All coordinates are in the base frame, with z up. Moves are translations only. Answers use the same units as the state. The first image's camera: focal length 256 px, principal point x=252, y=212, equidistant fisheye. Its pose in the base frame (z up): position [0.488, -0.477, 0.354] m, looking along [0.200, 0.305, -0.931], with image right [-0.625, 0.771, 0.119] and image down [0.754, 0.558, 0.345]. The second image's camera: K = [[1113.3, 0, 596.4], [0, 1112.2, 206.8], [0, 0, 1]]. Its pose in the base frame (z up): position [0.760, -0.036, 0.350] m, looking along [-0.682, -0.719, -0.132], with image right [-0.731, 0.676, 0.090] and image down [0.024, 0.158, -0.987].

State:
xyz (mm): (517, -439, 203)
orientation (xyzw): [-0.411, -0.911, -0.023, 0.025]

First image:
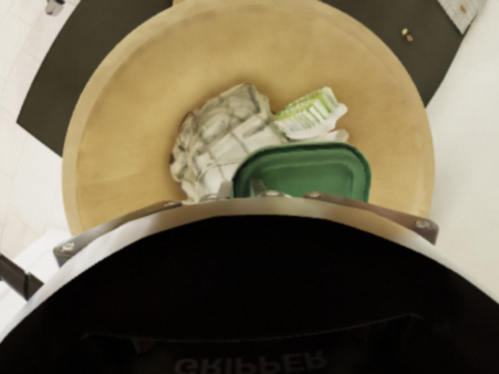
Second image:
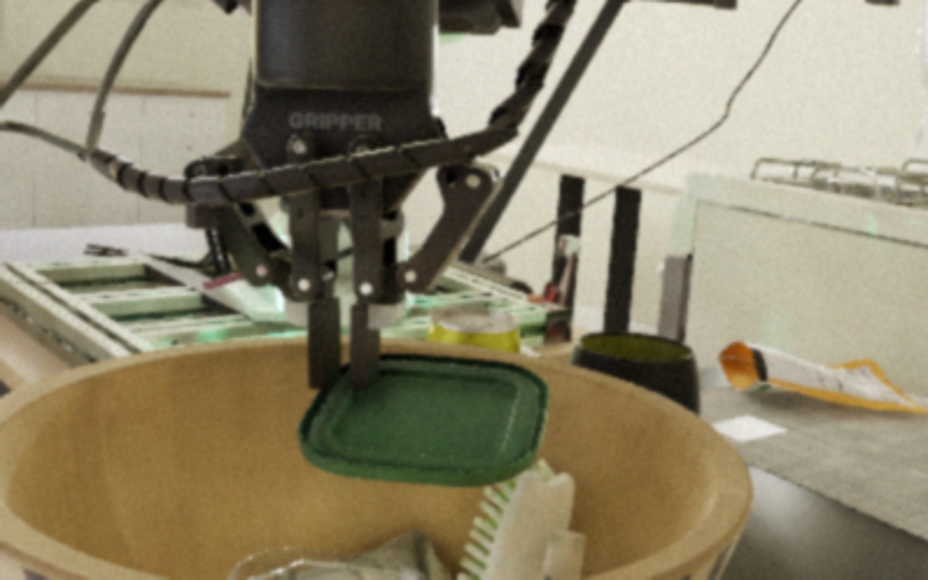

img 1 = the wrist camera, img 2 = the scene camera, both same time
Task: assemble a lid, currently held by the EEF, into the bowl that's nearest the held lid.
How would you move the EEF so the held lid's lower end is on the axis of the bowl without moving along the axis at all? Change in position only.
(12, -16, 0)
